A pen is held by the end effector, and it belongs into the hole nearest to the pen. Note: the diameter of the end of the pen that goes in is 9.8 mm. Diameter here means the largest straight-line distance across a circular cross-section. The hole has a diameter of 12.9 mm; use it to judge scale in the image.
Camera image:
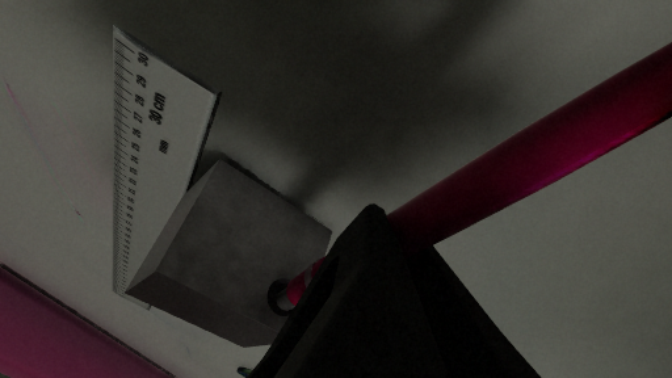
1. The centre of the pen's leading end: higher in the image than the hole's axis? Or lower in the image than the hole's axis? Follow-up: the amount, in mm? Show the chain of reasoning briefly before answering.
Leading end at (285,300), hole at (283,297)
Gap along the axis ≈ 2.2 mm
Pushed straight in, it lands at (282,301)
Its miss has a component of 3.5 px down in the image
Scale that way ≈ 2.96 px/mm
Offset = 3.5 / 2.96 = 1.2 mm
Answer: Lower, 1.2 mm

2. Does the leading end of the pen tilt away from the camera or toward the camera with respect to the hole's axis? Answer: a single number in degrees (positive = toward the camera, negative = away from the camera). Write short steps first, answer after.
Leading end at (285,300)
50 mm back along its center line: (357,259)
If it were straight, that would be at (384,274)
The difference has a component of 20.1 px toward the camera
At about 2.96 px/mm, that's 20.1 / 2.96 = 6.8 mm
Its tail end leans asin(6.8 / 50) = 8° that way, so its leading end points away from the camera
Answer: -8

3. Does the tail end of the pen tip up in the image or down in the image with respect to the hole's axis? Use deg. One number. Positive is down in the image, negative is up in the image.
-6

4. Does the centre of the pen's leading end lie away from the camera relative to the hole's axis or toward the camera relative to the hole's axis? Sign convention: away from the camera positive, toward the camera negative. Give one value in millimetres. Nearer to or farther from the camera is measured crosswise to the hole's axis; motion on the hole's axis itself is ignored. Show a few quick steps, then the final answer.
Leading end at (285,300), hole at (283,297)
Gap along the axis ≈ 2.2 mm
Pushed straight in, it lands at (282,301)
Its miss has a component of 2.3 px toward the camera
Scale that way ≈ 2.54 px/mm
Offset = 2.3 / 2.54 = 0.9 mm
Answer: -0.9
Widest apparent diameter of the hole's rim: 38 px
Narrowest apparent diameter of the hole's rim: 32 px
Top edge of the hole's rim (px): (279,278)
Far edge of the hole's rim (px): (299,292)
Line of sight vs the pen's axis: 23°
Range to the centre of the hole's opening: 15.0 cm
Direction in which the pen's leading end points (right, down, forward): [-0.45, 0.42, 0.79]
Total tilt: 10°
